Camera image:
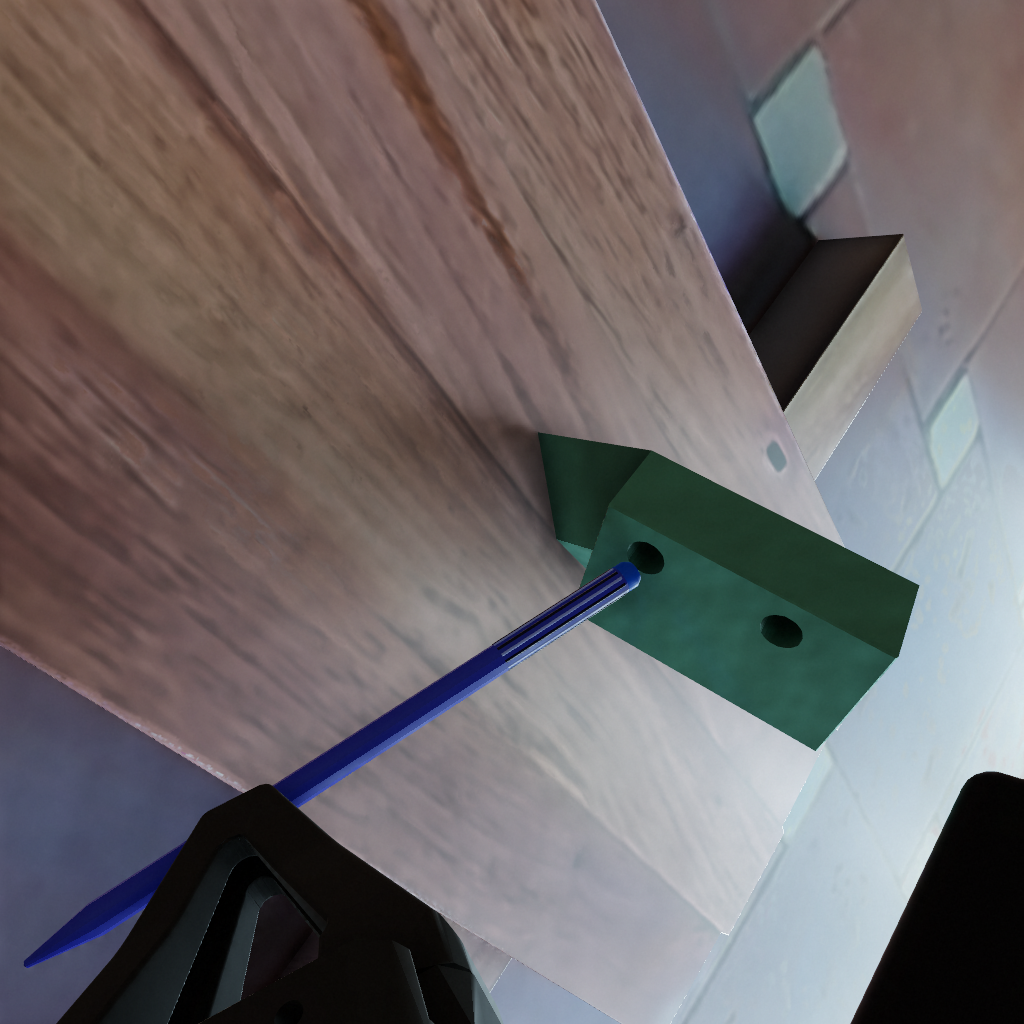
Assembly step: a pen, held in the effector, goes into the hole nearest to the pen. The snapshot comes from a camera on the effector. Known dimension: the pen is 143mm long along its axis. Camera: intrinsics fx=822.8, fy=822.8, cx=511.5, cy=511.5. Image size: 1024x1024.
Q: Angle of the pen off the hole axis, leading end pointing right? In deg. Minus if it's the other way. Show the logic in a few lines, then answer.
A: Leading end at [634, 571]
50 mm back along its center line: [449, 690]
If it were straight, that would be at [526, 726]
The difference has a component of 88.6 px left
At about 4.96 px/mm, that's 88.6 / 4.96 = 17.9 mm
Its back end leans asin(17.9 / 50) = 21° that way, so its leading end points right
Answer: 21

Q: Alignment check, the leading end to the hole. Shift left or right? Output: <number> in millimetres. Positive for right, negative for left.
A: 0.4

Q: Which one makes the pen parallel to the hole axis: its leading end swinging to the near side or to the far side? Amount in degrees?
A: 22° to the far side

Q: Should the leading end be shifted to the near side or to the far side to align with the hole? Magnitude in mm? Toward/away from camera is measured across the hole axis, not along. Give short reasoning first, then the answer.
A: Leading end at [634, 571], hole at [645, 558]
Gap along the axis ≈ 3.4 mm
Pushed straight in, it lands at [640, 562]
Its miss has a component of 6.7 px to the far side
Scale that way ≈ 3.04 px/mm
Offset = 6.7 / 3.04 = 2.2 mm
Answer: 2.2 mm to the near side
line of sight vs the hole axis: 45°
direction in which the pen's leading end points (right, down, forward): [0.83, -0.49, 0.26]
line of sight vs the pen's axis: 70°
